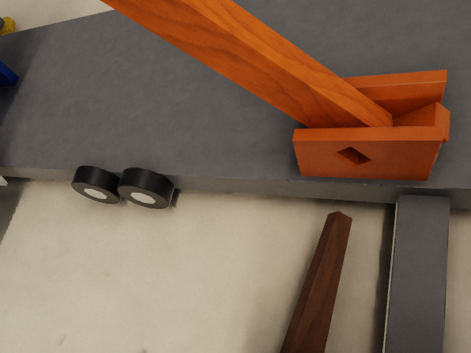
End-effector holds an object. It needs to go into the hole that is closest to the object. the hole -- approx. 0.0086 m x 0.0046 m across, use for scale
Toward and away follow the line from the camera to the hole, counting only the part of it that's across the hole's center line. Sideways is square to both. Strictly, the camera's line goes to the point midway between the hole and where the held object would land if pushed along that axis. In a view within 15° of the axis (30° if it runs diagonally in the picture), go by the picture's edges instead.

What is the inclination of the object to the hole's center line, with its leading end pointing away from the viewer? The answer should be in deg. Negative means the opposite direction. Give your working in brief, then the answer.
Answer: If it were straight, the object would be seen about 69° from end-on
It's seen about 64° from end-on
Its back end leans 69 - 64 = 5° toward the viewer, so its leading end points away from the viewer
=> 5
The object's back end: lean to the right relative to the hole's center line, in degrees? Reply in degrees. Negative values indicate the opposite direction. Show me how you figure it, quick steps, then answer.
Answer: Leading end at (340, 215)
30 mm back along its center line: (309, 327)
If it were straight, that would be at (325, 332)
The difference has a component of 16.8 px to the left
At about 4.64 px/mm, that's 16.8 / 4.64 = 3.6 mm
Its back end leans asin(3.6 / 30) = 7° that way, so its leading end points to the right
=> -7
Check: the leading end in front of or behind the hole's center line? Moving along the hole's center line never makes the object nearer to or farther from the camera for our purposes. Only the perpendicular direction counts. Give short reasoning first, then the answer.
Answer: Leading end at (340, 215), hole at (353, 158)
Gap along the axis ≈ 16.3 mm
Pushed straight in, it lands at (347, 160)
Its miss has a component of 3.1 px away from the viewer
Scale that way ≈ 1.86 px/mm
Offset = 3.1 / 1.86 = 1.7 mm
=> behind
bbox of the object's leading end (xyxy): [327, 209, 353, 221]
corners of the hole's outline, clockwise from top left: (334, 154), (350, 148), (372, 161), (356, 167)
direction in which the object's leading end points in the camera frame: [0.38, -0.88, 0.30]
